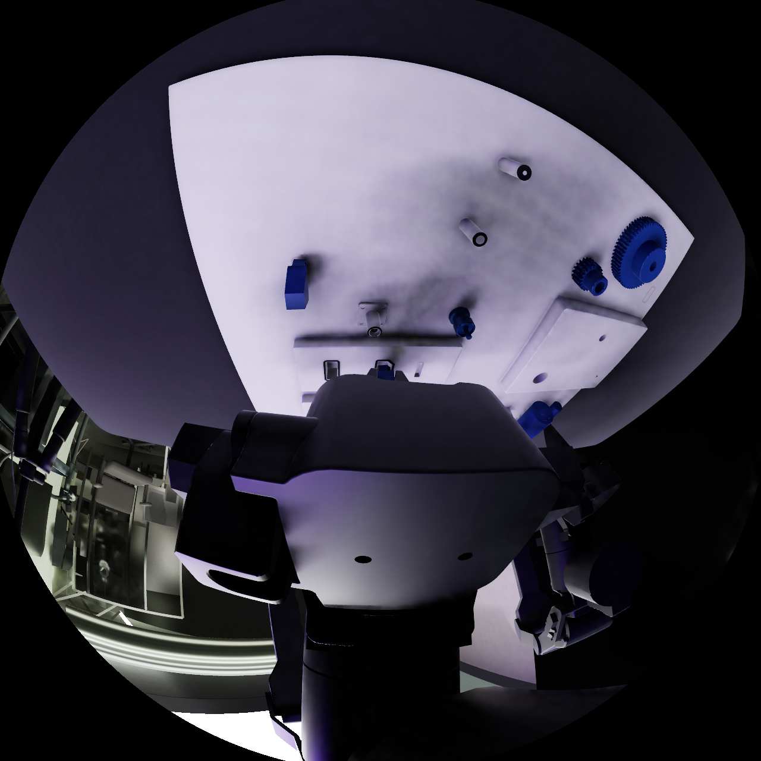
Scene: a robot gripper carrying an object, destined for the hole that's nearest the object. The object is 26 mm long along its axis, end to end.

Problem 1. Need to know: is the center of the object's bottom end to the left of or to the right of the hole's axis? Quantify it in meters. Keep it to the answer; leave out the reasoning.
Right, 0.0002 m

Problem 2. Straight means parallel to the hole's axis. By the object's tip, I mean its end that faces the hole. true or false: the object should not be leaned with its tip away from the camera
true

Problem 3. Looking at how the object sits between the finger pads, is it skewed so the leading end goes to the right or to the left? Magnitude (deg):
Unclear from this view: somewhere between 12 degrees left and 19 degrees right. I'd look again from closer, or from another side.
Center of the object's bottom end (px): (384, 374)
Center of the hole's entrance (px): (383, 369)
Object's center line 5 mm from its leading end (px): (385, 378)
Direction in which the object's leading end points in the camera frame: [0.00, -0.59, 0.81]
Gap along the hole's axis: 0.0047 m
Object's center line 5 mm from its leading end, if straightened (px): (385, 380)
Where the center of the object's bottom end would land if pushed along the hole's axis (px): (384, 369)
